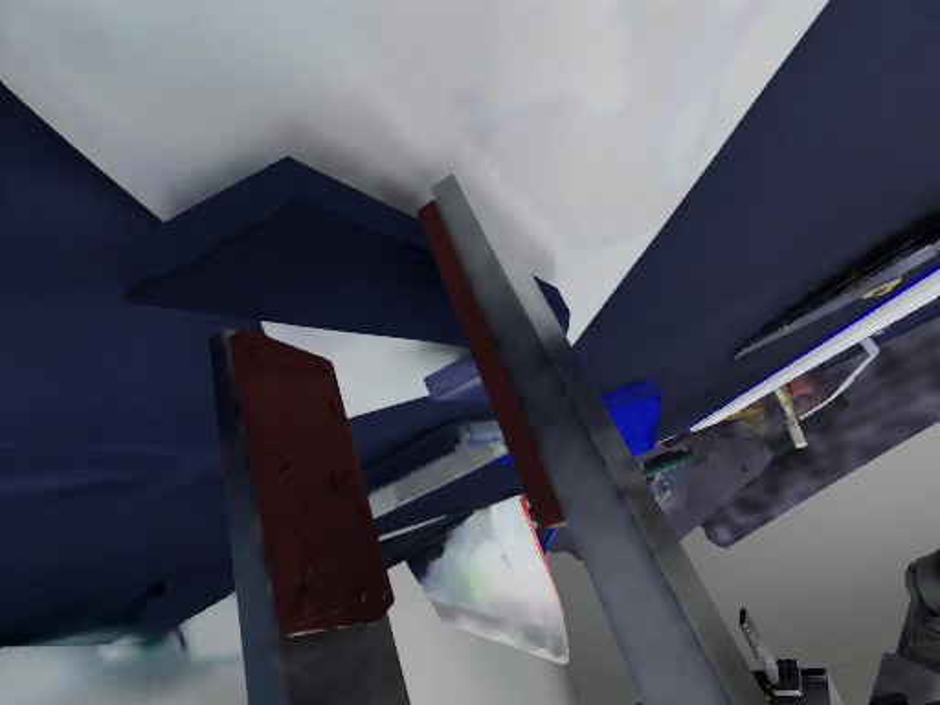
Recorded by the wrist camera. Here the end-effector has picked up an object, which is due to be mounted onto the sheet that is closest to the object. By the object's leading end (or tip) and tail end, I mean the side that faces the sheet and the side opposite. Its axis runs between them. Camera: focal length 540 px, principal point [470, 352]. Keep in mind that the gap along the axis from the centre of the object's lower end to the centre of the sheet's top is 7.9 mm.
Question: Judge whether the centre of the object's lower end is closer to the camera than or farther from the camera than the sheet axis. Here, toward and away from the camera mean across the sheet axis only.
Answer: farther

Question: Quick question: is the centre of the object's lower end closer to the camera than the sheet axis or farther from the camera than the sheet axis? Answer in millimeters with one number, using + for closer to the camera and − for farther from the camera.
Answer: -8

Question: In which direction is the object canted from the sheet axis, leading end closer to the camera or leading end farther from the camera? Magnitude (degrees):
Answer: closer, 1.4°

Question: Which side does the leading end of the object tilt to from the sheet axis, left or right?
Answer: left

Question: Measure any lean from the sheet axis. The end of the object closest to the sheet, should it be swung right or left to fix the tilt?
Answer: It should be swung right.
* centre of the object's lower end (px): [471, 324]
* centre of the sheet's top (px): [455, 280]
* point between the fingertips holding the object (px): [368, 295]
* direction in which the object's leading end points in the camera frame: [-0.39, -0.87, 0.30]
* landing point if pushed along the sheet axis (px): [459, 295]
